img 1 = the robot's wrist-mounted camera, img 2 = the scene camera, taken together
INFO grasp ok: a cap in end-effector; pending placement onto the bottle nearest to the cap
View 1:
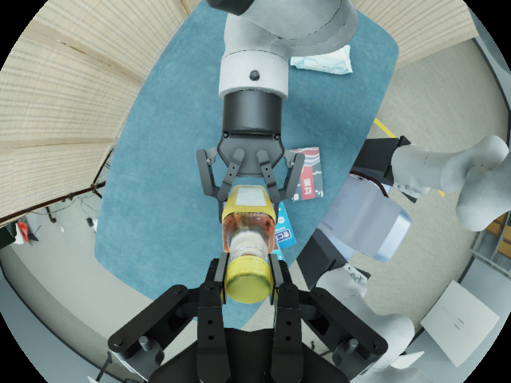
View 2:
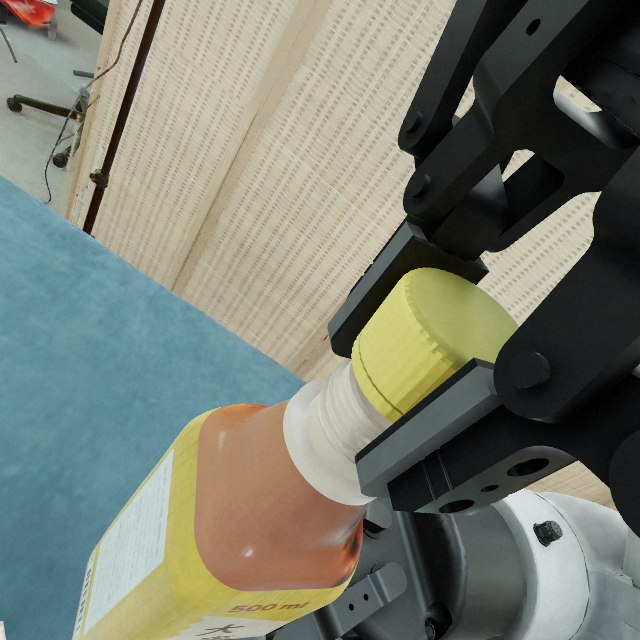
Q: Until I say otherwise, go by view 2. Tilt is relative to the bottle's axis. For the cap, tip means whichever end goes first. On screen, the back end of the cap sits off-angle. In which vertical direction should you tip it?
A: Down
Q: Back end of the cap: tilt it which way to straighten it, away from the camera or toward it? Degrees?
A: Away from the camera, 6.7°
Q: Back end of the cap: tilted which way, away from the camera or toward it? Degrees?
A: Toward the camera, 6.7°
